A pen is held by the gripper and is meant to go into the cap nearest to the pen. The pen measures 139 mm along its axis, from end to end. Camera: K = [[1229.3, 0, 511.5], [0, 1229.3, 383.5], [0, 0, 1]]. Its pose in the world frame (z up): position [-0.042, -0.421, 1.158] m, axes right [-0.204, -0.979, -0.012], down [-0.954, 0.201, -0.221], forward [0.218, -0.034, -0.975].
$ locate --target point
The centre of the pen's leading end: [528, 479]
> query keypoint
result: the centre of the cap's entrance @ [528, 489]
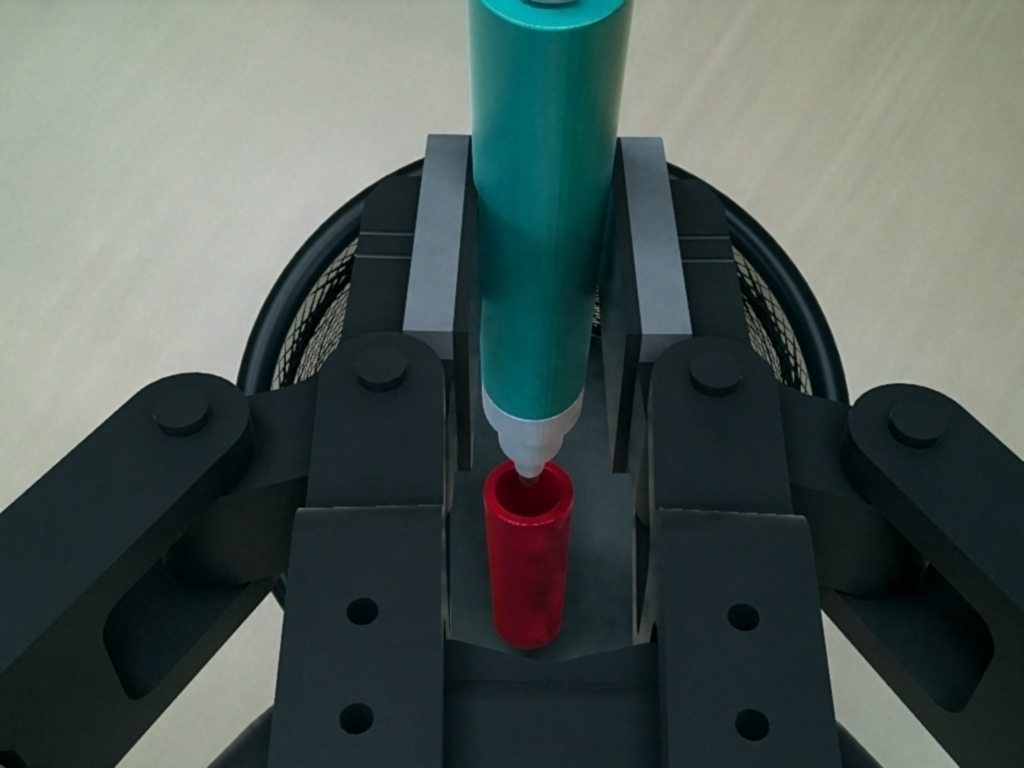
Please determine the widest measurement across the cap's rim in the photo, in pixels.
67
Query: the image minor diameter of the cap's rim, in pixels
51
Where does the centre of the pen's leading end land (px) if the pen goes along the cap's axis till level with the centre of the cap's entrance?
[528, 485]
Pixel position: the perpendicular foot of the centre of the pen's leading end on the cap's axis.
[528, 483]
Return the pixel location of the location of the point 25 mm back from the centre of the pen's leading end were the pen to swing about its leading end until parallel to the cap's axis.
[529, 384]
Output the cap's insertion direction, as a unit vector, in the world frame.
[-0.51, 0.11, -0.85]
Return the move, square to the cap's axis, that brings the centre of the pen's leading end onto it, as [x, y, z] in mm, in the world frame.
[-0.8, 0.2, 0.5]
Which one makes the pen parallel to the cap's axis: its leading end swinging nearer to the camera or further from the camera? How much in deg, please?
19° nearer
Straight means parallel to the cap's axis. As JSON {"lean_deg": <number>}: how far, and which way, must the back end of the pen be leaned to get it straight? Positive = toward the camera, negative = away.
{"lean_deg": -19}
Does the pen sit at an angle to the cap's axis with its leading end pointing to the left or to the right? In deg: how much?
1° left
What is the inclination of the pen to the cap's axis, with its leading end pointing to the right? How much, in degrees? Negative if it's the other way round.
-1
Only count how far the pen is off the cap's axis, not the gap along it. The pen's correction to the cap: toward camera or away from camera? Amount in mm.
Toward camera, 1 mm.
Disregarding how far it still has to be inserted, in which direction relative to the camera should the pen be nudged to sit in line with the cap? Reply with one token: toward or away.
toward
